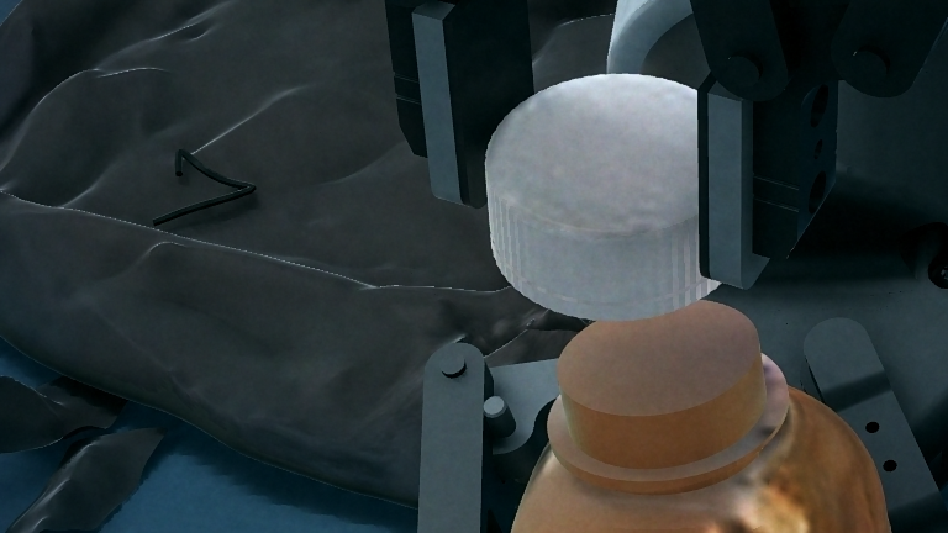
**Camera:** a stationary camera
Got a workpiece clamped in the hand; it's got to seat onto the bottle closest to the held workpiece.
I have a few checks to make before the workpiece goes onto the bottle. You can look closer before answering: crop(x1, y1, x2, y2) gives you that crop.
crop(390, 40, 840, 490)
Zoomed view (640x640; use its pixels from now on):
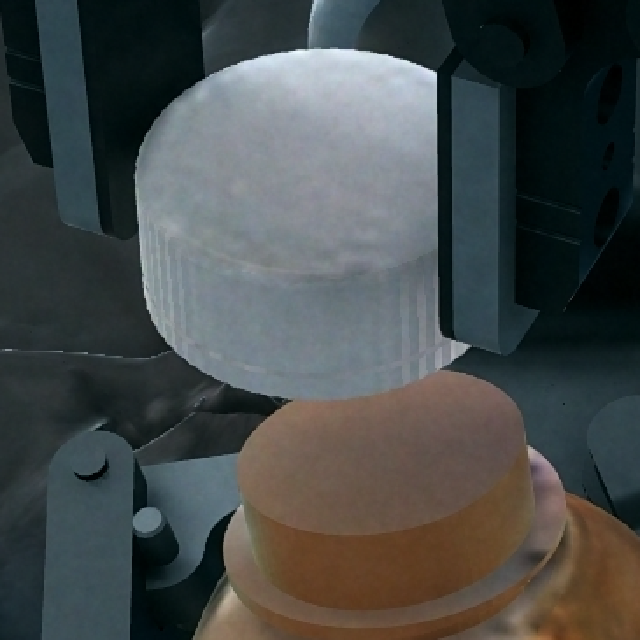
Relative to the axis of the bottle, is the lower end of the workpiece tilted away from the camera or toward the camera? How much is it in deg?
Away, 11°
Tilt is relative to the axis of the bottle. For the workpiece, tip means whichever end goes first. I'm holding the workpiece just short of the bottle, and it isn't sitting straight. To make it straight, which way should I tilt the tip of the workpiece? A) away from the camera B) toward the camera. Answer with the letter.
B
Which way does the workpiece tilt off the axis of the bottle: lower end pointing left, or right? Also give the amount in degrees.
Left, 6°
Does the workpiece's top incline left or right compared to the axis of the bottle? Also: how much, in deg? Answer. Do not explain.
Right, 6°
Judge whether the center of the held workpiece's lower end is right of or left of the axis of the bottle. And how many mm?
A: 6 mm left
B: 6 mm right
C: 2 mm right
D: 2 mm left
D
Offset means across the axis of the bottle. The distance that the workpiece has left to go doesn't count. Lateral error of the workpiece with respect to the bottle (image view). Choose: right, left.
Left
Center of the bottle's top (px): [380, 448]
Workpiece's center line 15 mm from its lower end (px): [319, 171]
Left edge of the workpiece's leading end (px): [144, 298]
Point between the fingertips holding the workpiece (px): [318, 198]
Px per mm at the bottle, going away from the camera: 5.0
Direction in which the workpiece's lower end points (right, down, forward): [0.07, 0.74, 0.67]
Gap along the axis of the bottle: 23 mm
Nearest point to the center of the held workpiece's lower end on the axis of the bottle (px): [346, 272]
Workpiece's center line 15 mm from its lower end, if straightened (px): [300, 159]
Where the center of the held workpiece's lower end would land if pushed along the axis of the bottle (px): [358, 454]
